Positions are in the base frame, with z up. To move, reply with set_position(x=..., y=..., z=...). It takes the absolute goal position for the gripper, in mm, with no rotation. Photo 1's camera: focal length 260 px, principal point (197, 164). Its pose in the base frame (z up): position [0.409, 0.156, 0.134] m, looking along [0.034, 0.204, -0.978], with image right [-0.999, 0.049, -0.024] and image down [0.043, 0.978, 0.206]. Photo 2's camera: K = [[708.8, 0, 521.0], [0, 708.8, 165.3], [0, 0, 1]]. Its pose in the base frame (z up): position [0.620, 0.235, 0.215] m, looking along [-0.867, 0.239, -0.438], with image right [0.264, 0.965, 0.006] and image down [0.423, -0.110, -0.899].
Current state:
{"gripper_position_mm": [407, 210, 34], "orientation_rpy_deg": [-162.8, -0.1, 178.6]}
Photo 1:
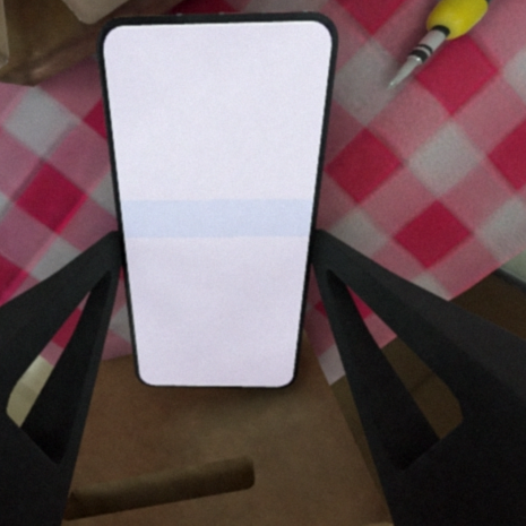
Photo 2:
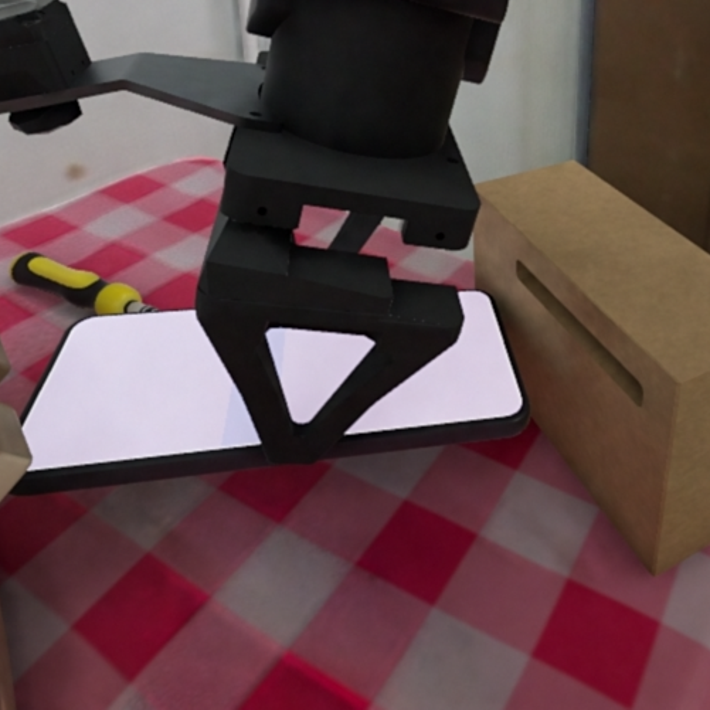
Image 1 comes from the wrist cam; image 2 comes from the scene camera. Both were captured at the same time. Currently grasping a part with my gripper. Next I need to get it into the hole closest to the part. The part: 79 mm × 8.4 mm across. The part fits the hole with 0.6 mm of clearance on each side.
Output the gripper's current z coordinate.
34
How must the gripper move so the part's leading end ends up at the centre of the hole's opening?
set_position(x=432, y=225, z=64)
